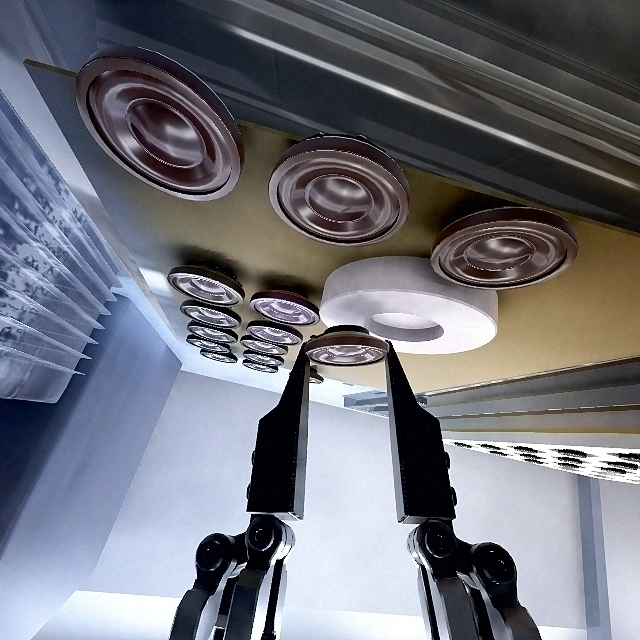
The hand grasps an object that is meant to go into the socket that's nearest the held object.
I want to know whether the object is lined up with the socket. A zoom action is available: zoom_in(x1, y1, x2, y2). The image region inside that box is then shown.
zoom_in(150, 160, 480, 490)
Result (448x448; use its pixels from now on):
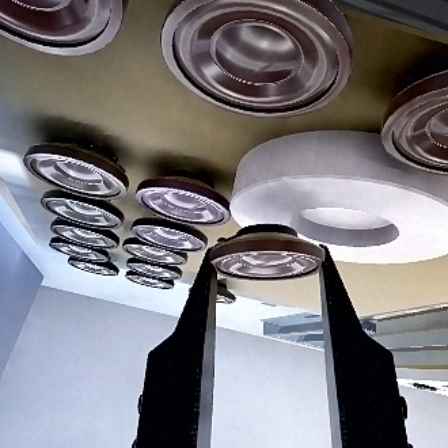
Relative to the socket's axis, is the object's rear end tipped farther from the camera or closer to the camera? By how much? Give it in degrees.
0°
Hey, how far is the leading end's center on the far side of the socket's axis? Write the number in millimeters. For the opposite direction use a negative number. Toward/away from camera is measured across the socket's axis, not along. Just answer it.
-8
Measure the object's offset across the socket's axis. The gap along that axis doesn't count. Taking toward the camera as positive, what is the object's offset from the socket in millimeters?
8 mm
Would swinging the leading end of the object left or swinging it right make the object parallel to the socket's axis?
Right
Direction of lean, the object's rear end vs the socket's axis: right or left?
Right
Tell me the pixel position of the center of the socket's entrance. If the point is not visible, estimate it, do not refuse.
x=342, y=229
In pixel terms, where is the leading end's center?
x=266, y=232
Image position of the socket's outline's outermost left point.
x=288, y=221
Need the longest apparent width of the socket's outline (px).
112 px
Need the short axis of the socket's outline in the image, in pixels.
37 px
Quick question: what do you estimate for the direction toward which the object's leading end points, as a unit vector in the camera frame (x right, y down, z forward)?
[0.01, -0.93, 0.36]
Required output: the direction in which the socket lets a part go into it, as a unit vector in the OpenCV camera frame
[0.19, -0.92, 0.33]
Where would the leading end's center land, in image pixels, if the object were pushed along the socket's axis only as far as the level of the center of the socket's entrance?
x=270, y=209
